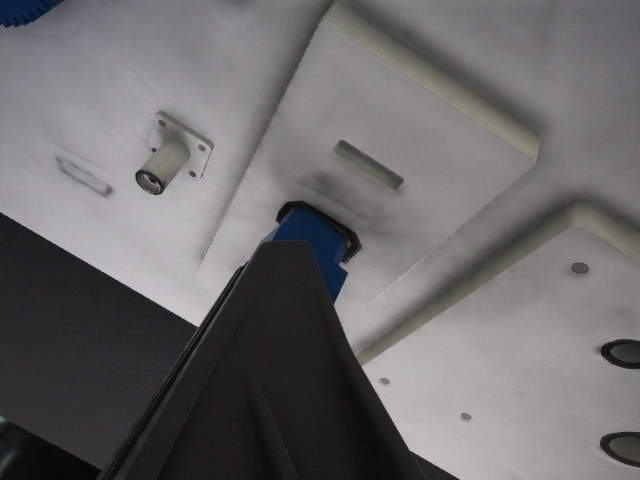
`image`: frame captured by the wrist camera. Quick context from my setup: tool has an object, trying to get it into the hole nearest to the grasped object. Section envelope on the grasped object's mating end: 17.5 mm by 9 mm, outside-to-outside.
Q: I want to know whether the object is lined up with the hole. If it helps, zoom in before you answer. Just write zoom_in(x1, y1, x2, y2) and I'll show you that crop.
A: zoom_in(240, 160, 390, 310)
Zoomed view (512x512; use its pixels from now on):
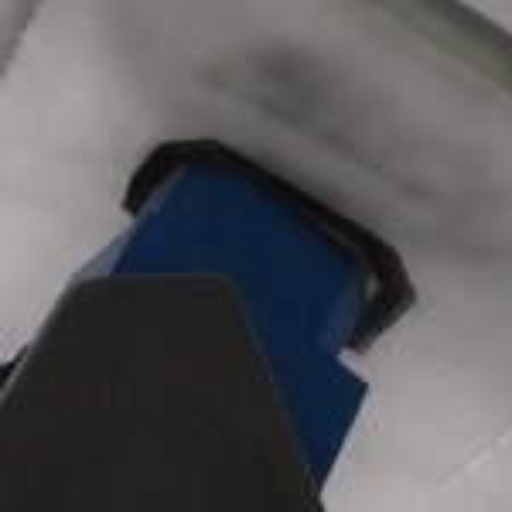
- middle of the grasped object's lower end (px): (270, 235)
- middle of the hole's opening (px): (271, 238)
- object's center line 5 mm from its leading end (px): (245, 281)
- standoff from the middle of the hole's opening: 2 mm
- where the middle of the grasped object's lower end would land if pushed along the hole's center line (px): (279, 219)
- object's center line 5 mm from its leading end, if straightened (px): (246, 282)

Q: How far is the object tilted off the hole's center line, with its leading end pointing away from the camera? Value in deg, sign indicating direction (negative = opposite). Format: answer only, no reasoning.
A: +1

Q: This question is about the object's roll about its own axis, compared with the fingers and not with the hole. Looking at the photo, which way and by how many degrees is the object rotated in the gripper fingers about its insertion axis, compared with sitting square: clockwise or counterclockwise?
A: clockwise, 3°

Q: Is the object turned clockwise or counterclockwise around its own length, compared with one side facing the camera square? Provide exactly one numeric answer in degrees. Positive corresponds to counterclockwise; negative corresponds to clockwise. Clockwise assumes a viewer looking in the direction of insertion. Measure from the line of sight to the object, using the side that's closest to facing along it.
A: -16

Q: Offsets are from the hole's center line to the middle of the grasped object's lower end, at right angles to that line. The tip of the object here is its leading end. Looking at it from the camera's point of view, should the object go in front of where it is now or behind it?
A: behind

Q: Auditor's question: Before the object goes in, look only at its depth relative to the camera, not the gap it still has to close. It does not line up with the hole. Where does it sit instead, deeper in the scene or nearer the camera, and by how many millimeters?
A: Nearer the camera, 3 mm

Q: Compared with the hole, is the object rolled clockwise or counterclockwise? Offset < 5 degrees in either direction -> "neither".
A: clockwise

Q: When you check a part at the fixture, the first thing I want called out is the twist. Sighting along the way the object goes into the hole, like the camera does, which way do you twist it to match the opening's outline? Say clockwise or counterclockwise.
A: counterclockwise

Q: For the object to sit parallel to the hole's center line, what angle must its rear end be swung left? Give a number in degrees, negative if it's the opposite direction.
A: -1
